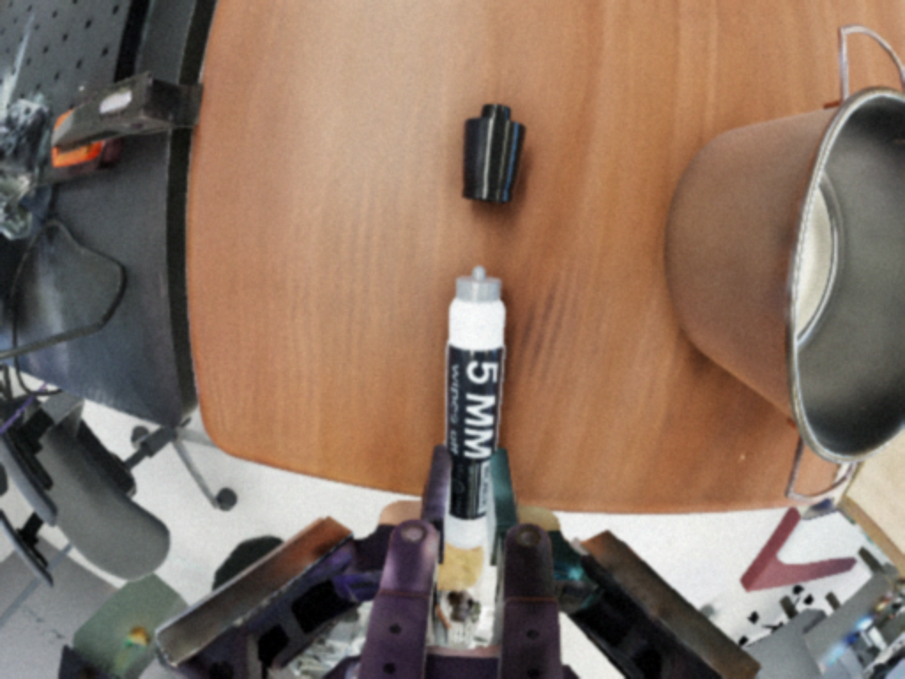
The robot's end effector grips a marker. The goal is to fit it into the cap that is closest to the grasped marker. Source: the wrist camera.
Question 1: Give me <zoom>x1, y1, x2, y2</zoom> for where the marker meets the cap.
<zoom>330, 140, 590, 400</zoom>
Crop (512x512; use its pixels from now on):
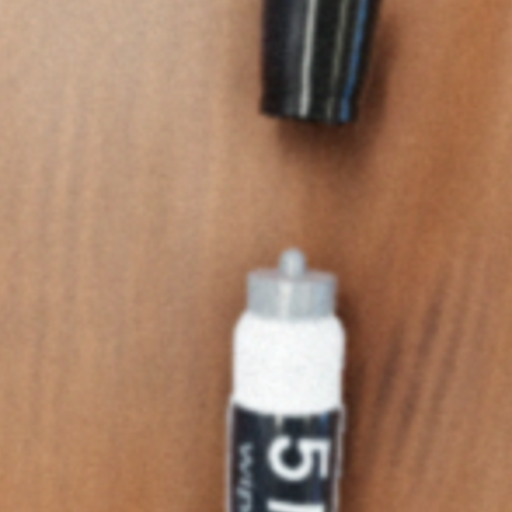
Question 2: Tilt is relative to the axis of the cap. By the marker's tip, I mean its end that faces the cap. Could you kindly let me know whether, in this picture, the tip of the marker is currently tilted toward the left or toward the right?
The tip is tilted toward the left.
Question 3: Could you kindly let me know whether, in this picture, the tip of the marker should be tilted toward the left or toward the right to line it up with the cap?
The tip should be tilted toward the right.
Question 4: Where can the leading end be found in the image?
(293, 248)
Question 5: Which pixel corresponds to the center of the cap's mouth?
(309, 120)
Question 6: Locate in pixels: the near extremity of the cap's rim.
(309, 118)
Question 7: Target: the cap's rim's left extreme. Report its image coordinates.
(262, 115)
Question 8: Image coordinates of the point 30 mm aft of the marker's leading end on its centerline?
(285, 440)
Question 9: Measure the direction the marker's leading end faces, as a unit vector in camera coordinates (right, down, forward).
[0.03, -0.95, -0.30]
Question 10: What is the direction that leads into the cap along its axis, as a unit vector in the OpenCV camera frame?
[0.10, -0.94, -0.32]
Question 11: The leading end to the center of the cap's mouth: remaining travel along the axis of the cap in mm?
19.2 mm
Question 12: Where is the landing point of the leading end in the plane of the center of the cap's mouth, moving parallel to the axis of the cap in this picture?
(307, 119)
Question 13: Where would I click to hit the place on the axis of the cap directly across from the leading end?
(295, 246)
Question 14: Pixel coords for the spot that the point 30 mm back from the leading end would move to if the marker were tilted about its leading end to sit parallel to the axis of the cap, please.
(271, 438)
